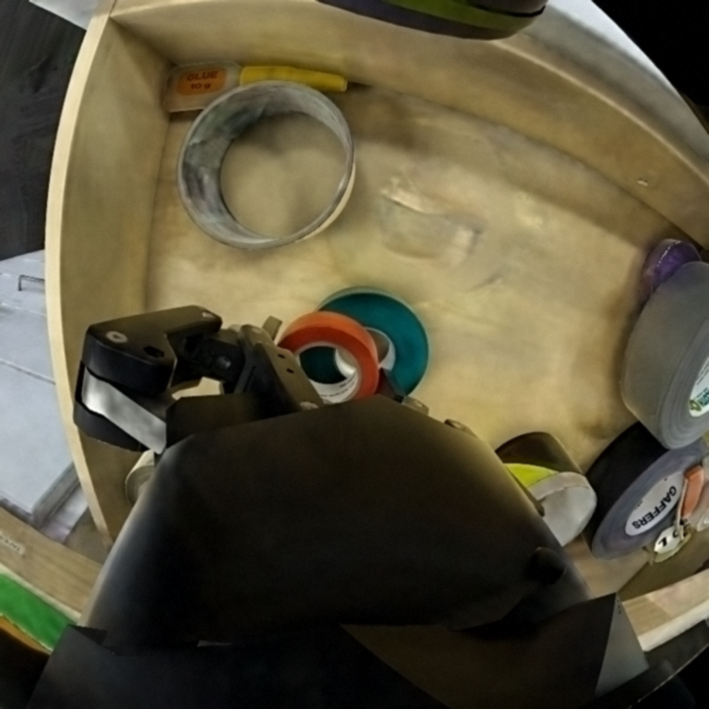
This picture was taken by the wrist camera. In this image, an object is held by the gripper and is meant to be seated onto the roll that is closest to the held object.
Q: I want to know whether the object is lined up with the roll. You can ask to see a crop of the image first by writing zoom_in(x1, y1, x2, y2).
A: zoom_in(150, 200, 490, 540)
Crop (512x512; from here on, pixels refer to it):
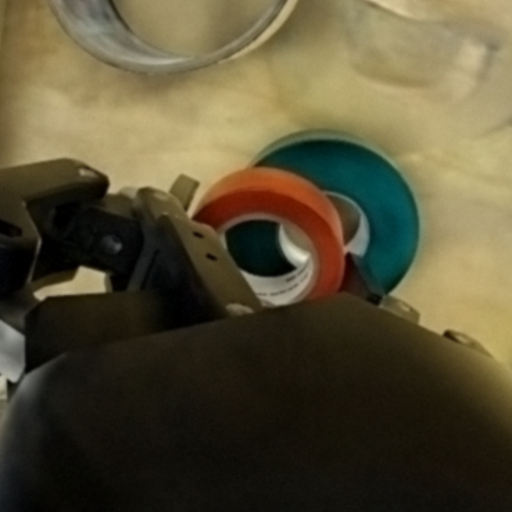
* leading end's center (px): [266, 237]
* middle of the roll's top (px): [322, 236]
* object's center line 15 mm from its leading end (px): [262, 259]
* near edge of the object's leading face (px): [268, 165]
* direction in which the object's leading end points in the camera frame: [0.01, -0.46, 0.89]
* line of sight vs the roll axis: 23°
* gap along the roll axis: 10.8 mm
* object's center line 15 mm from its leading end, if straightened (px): [262, 255]
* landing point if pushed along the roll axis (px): [268, 225]
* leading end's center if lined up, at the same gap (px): [323, 248]

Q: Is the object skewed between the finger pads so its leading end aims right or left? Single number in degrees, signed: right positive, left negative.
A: 0

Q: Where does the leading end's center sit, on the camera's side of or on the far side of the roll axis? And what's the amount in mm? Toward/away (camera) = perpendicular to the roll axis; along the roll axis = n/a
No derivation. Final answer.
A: camera's side, 2.8 mm

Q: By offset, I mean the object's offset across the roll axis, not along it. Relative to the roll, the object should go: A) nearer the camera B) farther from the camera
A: B

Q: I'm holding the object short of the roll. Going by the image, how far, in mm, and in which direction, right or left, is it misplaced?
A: 20.2 mm, left

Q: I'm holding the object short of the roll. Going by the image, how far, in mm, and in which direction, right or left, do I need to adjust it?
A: 20.2 mm, right

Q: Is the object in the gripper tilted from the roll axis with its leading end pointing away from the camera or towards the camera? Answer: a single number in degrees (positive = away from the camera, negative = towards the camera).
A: -5

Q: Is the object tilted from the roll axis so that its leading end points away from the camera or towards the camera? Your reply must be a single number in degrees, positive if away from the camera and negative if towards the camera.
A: -5
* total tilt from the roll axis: 5°
